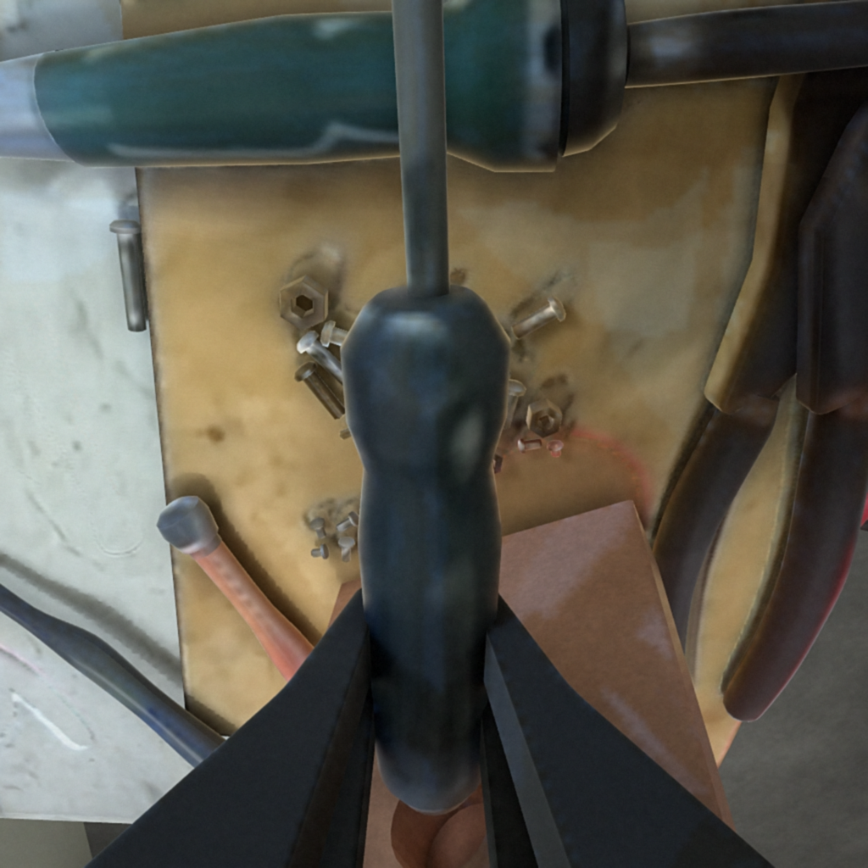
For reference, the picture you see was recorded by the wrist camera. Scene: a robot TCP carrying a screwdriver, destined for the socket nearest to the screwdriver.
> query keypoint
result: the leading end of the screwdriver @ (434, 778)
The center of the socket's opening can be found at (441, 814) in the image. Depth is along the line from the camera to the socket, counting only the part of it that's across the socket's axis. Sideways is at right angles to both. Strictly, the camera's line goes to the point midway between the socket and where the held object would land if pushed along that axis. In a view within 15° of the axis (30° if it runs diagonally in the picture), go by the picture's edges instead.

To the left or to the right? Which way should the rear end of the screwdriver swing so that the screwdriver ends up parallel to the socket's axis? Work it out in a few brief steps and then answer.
Leading end at (434, 778)
50 mm back along its center line: (430, 544)
If it were straight, that would be at (286, 577)
The difference has a component of 129.0 px to the right
At about 7.16 px/mm, that's 129.0 / 7.16 = 18.0 mm
Its rear end leans asin(18.0 / 50) = 21° that way, so its leading end points to the left
Final answer: left
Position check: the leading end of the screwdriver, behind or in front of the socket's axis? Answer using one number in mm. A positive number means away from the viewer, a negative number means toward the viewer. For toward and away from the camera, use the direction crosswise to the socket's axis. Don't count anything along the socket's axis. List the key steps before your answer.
Leading end at (434, 778), socket at (441, 814)
Gap along the axis ≈ 10.2 mm
Pushed straight in, it lands at (458, 810)
Its miss has a component of 9.4 px toward the viewer
Scale that way ≈ 4.71 px/mm
Offset = 9.4 / 4.71 = 2.0 mm
Final answer: -2.0
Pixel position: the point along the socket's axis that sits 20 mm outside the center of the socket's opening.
(392, 750)
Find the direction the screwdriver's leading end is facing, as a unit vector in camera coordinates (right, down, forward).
[0.01, 0.90, 0.44]
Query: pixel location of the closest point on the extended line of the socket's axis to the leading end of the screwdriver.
(417, 783)
